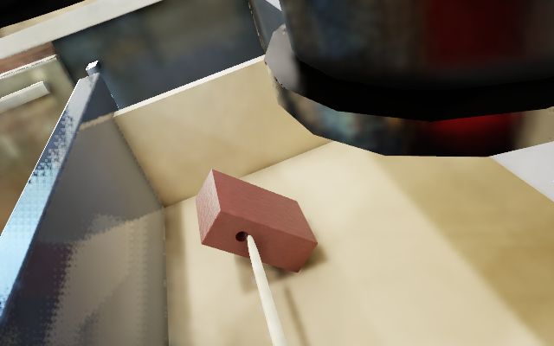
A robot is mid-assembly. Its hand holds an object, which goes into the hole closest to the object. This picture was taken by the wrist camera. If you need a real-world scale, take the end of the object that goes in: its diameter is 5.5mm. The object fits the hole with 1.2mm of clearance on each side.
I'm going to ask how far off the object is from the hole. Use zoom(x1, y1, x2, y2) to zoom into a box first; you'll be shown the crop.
zoom(210, 190, 310, 290)
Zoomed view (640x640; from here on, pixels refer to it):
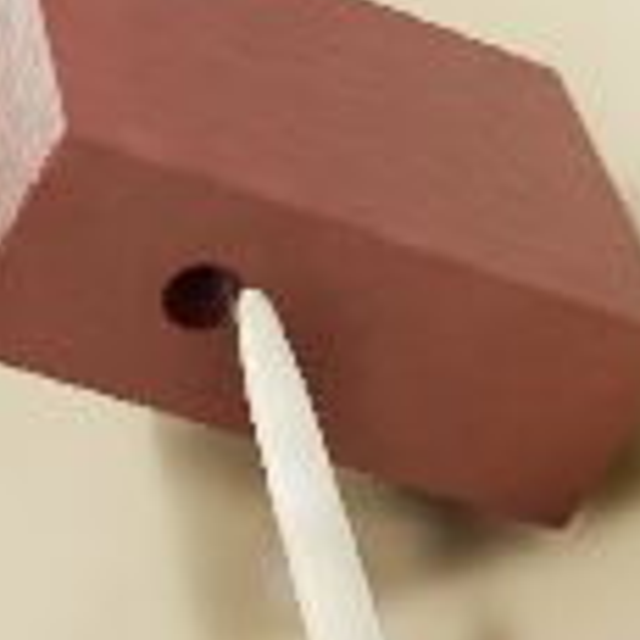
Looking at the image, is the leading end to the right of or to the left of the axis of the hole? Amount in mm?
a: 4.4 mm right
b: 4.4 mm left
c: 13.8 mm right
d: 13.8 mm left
a
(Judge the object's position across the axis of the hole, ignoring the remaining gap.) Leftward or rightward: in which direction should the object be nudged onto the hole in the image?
Leftward
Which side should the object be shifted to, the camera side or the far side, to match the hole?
The far side, 2.1 mm.
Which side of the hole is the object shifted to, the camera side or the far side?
The camera side, 2.1 mm.
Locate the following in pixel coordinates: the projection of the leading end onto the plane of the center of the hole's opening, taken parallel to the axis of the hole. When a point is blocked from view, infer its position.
[242, 268]
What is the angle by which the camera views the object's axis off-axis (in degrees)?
38.0
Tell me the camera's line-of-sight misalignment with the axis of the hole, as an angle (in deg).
37.9
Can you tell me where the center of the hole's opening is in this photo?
[202, 297]
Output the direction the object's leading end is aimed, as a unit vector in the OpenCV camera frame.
[-0.22, -0.48, 0.85]
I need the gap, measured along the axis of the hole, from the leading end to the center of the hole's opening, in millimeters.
4.5
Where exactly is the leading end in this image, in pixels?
[250, 295]
